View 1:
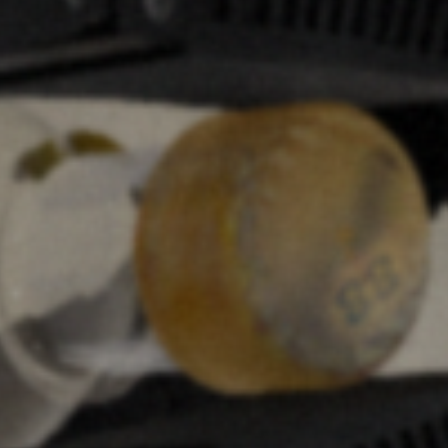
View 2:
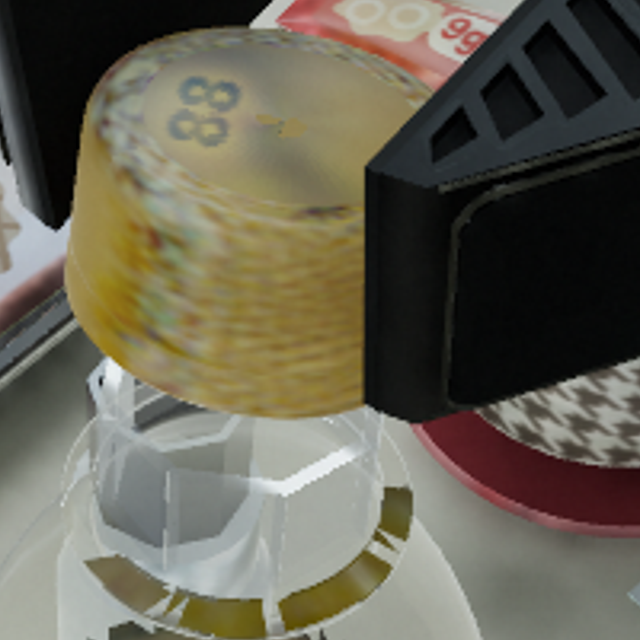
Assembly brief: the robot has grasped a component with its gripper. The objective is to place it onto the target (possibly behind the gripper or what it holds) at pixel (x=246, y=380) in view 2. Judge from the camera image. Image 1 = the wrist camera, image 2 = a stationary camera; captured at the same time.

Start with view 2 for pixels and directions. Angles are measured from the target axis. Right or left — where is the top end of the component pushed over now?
It is pushed over to the right.

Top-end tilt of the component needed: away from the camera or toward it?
The top end needs tilting 8° toward the camera.

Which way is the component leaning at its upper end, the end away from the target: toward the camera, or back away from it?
Back away from it
